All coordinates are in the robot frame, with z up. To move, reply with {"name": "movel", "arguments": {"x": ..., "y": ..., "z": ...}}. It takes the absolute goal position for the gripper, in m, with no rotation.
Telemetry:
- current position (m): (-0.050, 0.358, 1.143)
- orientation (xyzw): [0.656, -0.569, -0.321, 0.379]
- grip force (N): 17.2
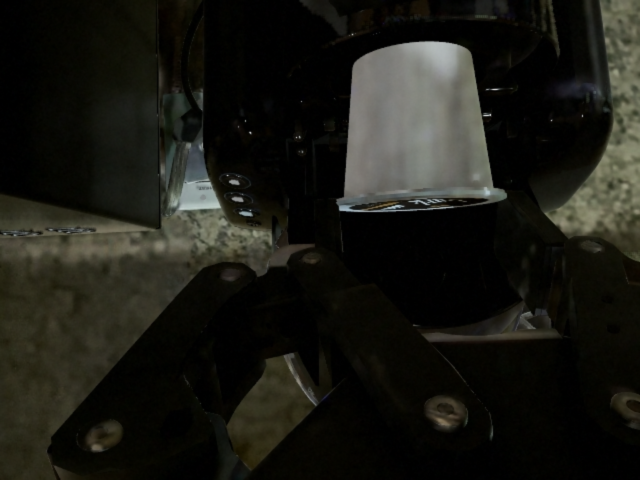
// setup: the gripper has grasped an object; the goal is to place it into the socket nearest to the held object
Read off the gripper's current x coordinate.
-0.050

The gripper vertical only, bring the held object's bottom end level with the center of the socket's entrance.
{"name": "movel", "arguments": {"x": -0.050, "y": 0.358, "z": 1.139}}
